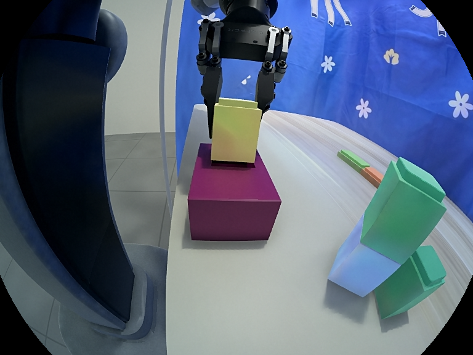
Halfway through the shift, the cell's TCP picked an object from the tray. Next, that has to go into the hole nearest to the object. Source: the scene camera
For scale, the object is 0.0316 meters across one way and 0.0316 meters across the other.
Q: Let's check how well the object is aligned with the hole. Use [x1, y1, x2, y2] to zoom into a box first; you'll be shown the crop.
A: [180, 50, 300, 170]
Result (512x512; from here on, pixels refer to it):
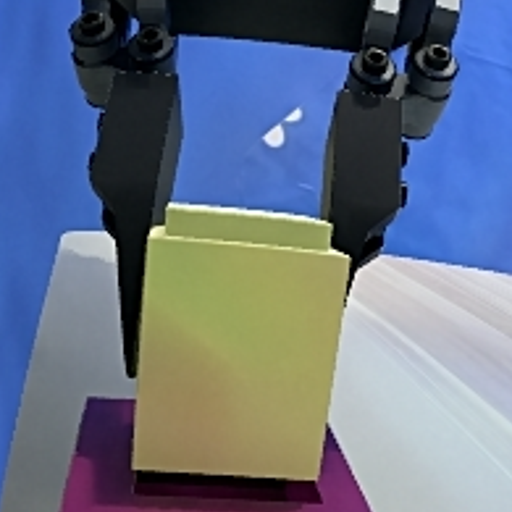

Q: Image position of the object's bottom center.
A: [220, 443]

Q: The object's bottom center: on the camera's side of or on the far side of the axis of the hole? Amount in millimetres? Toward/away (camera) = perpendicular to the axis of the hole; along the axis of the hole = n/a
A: 0.1 mm to the camera's side

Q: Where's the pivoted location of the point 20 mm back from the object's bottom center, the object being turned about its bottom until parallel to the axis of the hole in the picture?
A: [231, 341]

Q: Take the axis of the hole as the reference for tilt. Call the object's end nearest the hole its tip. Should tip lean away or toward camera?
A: away

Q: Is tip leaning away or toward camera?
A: toward

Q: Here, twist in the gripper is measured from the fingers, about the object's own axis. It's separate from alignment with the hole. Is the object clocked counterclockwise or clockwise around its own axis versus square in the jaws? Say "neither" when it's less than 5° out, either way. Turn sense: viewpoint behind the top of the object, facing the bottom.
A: counterclockwise

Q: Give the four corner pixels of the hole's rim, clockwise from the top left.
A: [138, 418], [294, 428], [323, 503], [132, 494]

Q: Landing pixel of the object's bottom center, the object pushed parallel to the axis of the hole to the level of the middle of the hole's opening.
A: [218, 457]

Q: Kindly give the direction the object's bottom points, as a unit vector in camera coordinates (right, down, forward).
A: [-0.10, 0.89, 0.45]

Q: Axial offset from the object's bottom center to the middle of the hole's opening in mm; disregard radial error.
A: 2.8 mm

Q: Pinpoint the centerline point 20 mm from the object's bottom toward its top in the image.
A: [230, 339]

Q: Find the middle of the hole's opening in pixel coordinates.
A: [222, 457]
